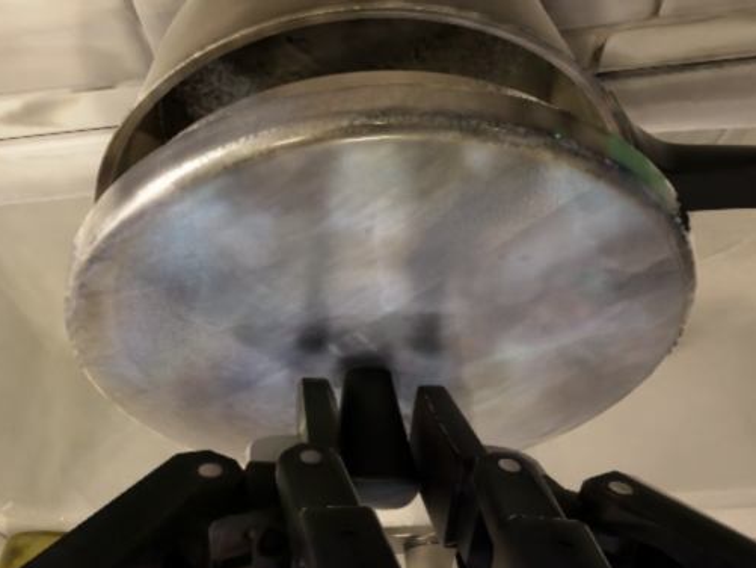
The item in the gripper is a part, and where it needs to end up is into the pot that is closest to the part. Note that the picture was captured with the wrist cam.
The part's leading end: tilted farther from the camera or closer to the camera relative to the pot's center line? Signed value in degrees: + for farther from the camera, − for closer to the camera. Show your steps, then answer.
Leading end at (362, 292)
50 mm back along its center line: (371, 457)
If it were straight, that would be at (371, 459)
The difference has a component of 2.0 px closer to the camera
At about 1.59 px/mm, that's 2.0 / 1.59 = 1.3 mm
Its back end leans asin(1.3 / 50) = 1° that way, so its leading end points farther from the camera
=> 1
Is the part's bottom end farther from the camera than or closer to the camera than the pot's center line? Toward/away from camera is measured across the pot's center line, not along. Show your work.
Leading end at (362, 292), pot at (356, 248)
Gap along the axis ≈ 25.1 mm
Pushed straight in, it lands at (358, 223)
Its miss has a component of 24.2 px closer to the camera
Scale that way ≈ 2.17 px/mm
Offset = 24.2 / 2.17 = 11.2 mm
=> Closer
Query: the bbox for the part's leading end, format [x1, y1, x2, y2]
[106, 69, 638, 409]
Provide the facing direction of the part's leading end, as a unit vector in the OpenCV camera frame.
[0.02, -0.85, 0.53]
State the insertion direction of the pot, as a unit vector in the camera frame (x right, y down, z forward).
[0.01, -0.86, 0.50]
